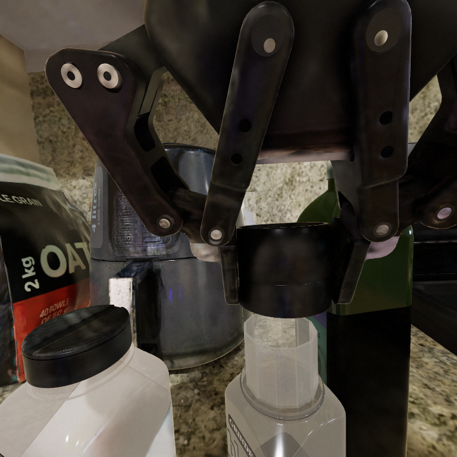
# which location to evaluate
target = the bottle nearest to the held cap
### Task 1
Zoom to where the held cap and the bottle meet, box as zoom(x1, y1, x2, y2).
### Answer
zoom(160, 180, 410, 430)
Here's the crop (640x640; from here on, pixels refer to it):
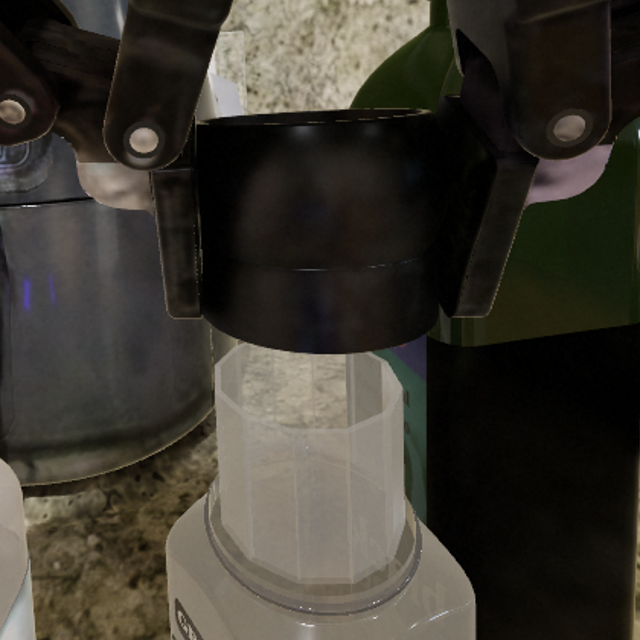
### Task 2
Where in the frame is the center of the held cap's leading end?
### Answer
[314, 303]
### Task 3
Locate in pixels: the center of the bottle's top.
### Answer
[303, 376]
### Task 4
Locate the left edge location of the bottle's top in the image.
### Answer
[213, 370]
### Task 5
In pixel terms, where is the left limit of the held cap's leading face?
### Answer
[202, 301]
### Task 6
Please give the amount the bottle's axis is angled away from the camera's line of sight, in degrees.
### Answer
60°
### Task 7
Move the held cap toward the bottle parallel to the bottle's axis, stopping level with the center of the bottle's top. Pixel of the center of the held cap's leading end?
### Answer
[317, 397]
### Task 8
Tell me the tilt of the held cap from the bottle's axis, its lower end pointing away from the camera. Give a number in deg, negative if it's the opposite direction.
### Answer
-3
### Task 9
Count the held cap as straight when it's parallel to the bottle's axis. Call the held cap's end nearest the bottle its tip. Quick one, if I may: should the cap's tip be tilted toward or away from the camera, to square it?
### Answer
Away
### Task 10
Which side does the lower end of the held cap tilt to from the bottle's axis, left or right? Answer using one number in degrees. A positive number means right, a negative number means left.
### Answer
1
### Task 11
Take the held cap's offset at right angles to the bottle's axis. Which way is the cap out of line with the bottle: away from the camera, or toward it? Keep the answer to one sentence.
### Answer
It is out of line toward the camera.
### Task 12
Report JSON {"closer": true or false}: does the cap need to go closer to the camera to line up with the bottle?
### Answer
{"closer": false}
